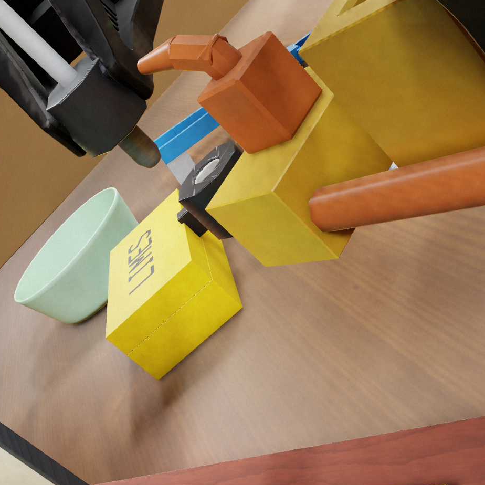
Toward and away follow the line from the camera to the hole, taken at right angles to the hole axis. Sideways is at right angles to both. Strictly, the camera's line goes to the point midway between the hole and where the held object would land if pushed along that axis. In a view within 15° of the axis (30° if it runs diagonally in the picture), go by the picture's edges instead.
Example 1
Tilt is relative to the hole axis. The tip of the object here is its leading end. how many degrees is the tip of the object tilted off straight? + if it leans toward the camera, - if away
-7°
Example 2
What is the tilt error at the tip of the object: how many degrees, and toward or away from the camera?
7° away from the camera
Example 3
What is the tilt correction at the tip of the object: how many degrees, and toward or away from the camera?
7° toward the camera
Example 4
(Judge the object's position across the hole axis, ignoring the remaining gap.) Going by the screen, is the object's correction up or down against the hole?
The correction is up on the screen.
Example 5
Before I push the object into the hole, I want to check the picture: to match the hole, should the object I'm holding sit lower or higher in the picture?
higher
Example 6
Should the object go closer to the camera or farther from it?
Closer
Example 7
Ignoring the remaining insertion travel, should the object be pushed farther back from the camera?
No.
